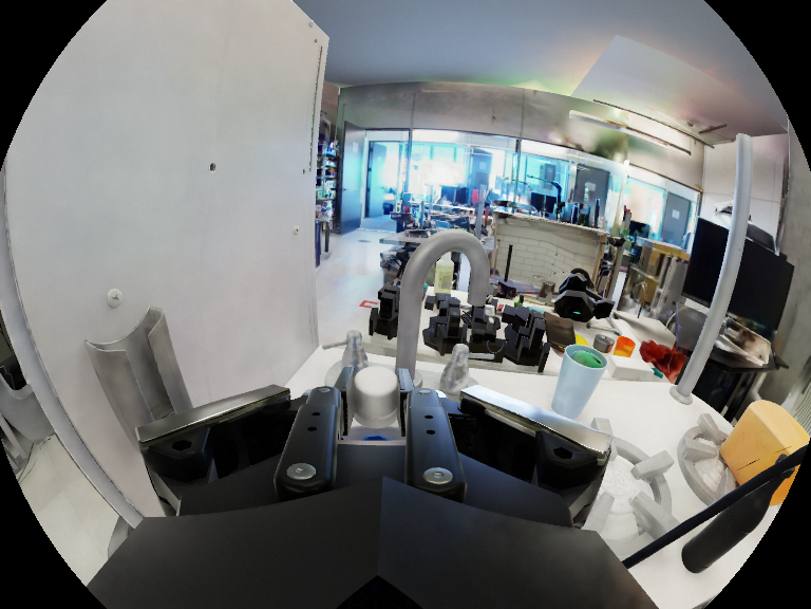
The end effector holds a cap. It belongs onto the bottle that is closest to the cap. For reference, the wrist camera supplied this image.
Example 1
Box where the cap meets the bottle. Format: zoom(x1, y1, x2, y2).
zoom(340, 380, 490, 530)
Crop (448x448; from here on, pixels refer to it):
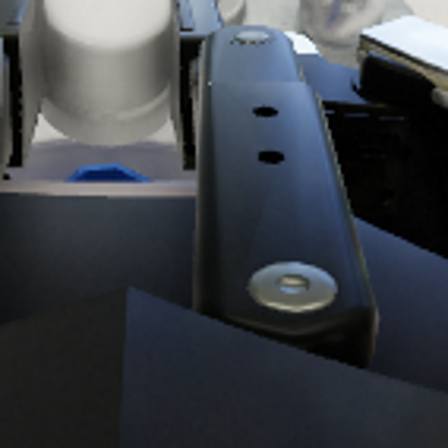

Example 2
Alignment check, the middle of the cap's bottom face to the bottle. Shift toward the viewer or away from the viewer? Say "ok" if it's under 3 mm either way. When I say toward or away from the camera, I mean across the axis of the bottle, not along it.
ok

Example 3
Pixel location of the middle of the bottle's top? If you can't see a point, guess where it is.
(106, 197)

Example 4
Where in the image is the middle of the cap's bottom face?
(106, 92)

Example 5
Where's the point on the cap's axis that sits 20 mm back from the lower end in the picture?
(107, 12)

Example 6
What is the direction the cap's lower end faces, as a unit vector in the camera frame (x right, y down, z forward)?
[-0.08, 0.88, 0.47]

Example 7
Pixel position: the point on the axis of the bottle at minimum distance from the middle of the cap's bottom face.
(108, 95)

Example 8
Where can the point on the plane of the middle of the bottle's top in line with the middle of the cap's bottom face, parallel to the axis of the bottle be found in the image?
(105, 195)

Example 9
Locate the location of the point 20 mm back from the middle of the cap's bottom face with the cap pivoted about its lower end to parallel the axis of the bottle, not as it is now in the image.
(108, 4)
